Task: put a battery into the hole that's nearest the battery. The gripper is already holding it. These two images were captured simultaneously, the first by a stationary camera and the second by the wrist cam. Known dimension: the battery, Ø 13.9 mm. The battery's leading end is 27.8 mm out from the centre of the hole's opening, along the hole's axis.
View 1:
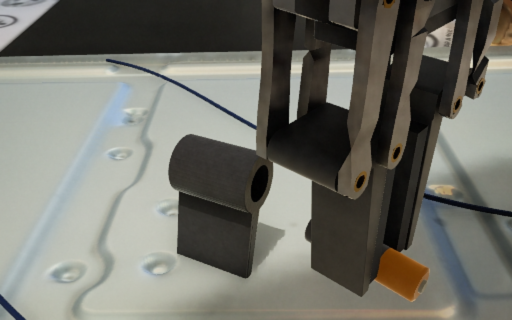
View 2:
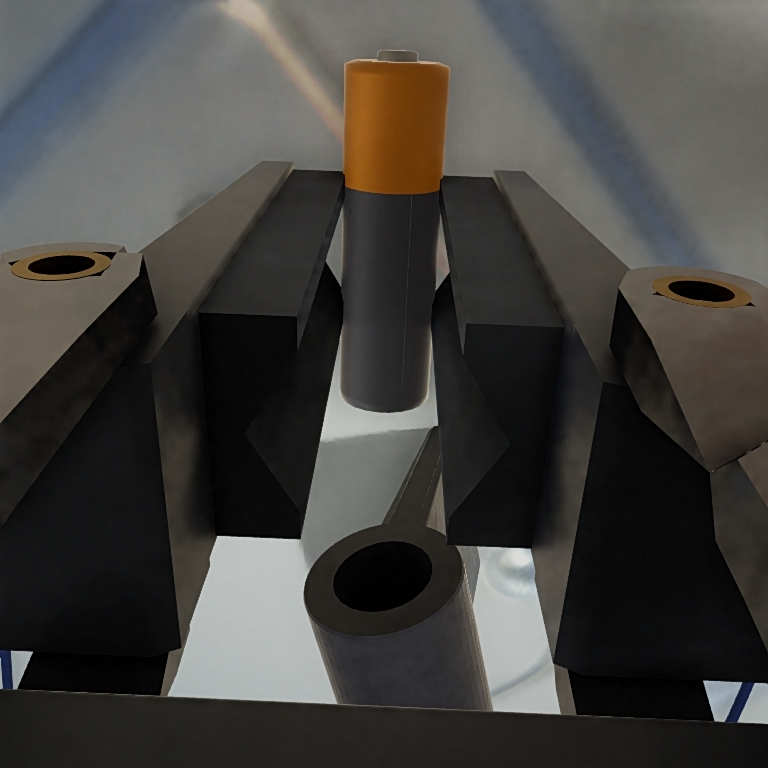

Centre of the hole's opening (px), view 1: [259, 183]
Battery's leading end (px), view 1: [313, 224]
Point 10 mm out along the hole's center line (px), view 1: [280, 189]
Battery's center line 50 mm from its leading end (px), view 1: [423, 286]
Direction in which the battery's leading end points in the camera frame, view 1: [-0.75, -0.39, 0.54]
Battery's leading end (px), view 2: [383, 398]
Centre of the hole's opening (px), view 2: [382, 574]
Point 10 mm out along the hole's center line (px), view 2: [369, 526]
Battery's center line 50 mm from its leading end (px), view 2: [397, 54]
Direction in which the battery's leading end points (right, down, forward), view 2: [-0.04, 0.91, 0.41]
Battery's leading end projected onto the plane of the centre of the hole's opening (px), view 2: [415, 535]
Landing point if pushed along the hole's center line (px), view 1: [254, 206]
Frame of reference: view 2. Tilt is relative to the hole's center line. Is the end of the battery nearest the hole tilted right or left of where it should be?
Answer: left
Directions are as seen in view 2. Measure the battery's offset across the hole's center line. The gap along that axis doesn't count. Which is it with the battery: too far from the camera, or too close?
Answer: Too far from the camera, 7.8 mm.
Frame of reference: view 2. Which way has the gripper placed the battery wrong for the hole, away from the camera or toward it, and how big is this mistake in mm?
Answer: Away from the camera, 7.8 mm.
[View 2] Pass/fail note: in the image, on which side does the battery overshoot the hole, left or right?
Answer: Right
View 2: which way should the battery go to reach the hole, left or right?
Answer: left
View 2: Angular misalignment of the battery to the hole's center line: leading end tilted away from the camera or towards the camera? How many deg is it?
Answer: Towards, 1 degree
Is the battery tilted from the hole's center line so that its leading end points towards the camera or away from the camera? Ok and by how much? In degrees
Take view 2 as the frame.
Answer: Towards, 1 degree
